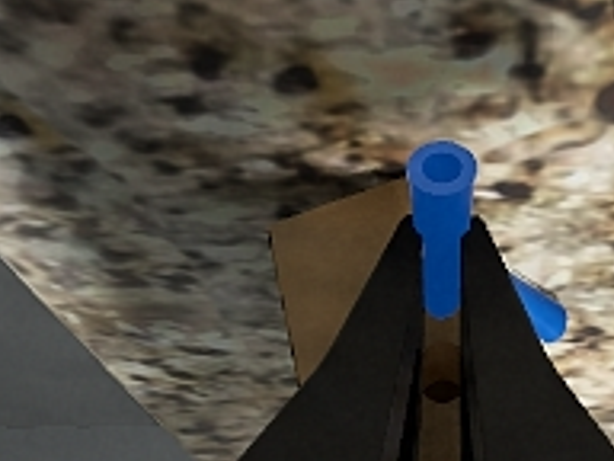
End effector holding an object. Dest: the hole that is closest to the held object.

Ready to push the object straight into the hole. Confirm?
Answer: No. Swing the object's tail end 12 degrees toward the camera, pivoting on its leading end. Shift the object 0.003 m toward the camera. Then guide it straight in.

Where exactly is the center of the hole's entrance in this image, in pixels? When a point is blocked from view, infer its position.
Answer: [443, 371]

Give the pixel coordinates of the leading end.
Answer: [441, 305]

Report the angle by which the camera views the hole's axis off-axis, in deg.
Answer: 19 degrees

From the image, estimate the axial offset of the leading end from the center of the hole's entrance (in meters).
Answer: 0.017 m

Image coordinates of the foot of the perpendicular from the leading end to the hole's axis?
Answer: [443, 327]

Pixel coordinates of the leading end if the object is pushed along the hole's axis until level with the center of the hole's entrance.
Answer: [441, 350]

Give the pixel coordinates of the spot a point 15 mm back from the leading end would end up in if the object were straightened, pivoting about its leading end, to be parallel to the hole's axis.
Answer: [441, 257]
